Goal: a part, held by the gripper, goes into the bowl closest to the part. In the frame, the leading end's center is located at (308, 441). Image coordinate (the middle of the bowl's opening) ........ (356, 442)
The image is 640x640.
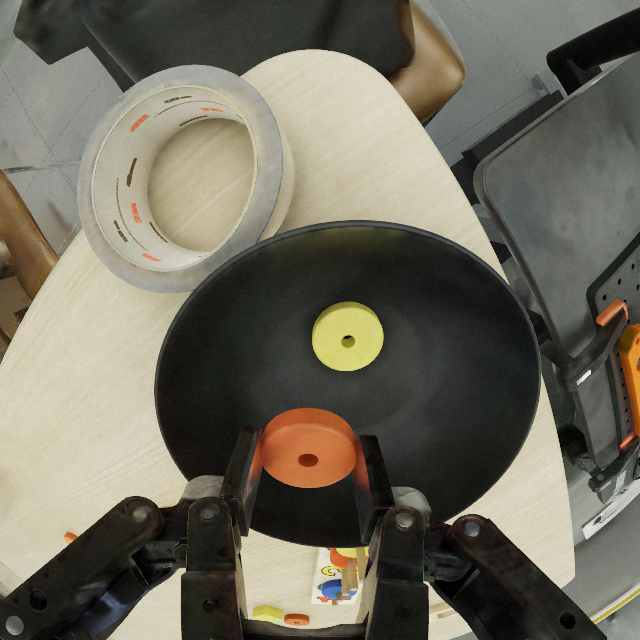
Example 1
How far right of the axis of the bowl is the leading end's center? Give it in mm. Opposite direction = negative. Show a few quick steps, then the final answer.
Leading end at (308, 441), bowl at (356, 442)
Gap along the axis ≈ 2.2 mm
Pushed straight in, it lands at (308, 437)
Its miss has a component of 47.2 px left
Scale that way ≈ 2.48 px/mm
Offset = 47.2 / 2.48 = 19.0 mm
Answer: -19.0
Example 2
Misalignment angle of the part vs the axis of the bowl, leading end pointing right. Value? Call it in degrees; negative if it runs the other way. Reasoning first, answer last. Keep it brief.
Leading end at (308, 441)
10 mm back along its center line: (308, 459)
If it were straight, that would be at (307, 458)
The difference has a component of 0.4 px right
At about 2.69 px/mm, that's 0.4 / 2.69 = 0.1 mm
Its rear end leans asin(0.1 / 10) = 1° that way, so its leading end points left
Answer: -1
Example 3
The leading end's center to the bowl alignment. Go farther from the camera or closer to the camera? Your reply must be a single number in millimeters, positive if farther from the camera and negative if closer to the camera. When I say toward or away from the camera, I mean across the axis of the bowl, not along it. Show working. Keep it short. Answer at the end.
Leading end at (308, 441), bowl at (356, 442)
Gap along the axis ≈ 2.2 mm
Pushed straight in, it lands at (308, 437)
Its miss has a component of 6.8 px closer to the camera
Scale that way ≈ 1.84 px/mm
Offset = 6.8 / 1.84 = 3.7 mm
Answer: 3.7
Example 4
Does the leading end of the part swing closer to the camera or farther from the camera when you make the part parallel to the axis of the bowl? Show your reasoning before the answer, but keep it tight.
If it were straight, the part would be seen about 41° from end-on
It's seen about 45° from end-on
Its rear end leans 45 - 41 = 4° farther from the camera, so its leading end points closer to the camera
Answer: Farther
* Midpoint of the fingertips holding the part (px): (308, 447)
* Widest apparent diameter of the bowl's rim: 381 px
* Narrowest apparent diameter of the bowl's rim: 317 px
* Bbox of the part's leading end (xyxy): [262, 406, 355, 470]
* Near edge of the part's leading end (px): (305, 405)
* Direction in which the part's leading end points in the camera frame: [-0.01, -0.40, 0.92]
